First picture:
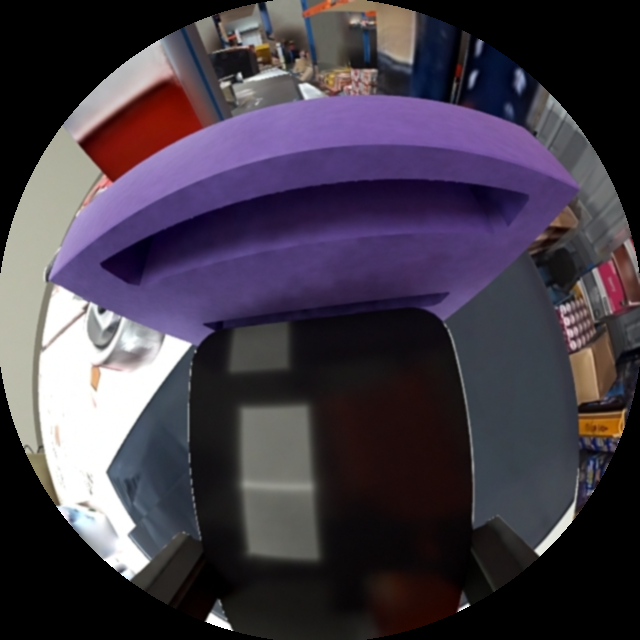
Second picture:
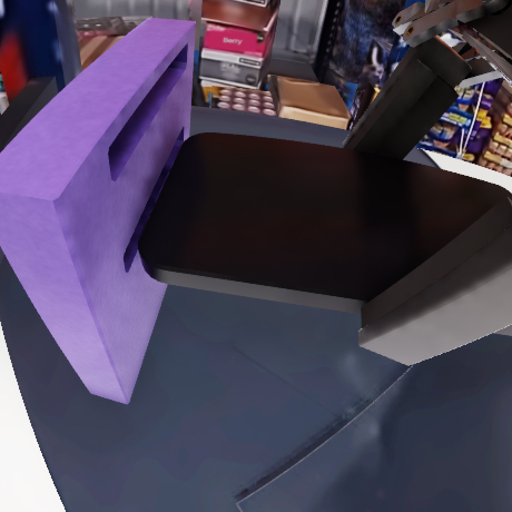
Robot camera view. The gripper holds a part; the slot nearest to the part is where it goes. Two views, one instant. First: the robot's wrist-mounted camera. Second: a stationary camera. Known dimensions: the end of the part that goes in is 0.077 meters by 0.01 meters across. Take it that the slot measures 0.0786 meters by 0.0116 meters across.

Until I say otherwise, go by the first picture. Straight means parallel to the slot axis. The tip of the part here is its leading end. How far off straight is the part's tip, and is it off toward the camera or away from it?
7°, away from the camera
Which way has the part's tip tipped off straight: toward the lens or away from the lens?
Away from the lens, by 7°.
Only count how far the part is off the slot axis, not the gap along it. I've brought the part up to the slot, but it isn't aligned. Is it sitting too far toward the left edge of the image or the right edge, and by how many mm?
The left edge, 3.1 mm
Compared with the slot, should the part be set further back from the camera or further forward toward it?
Further back
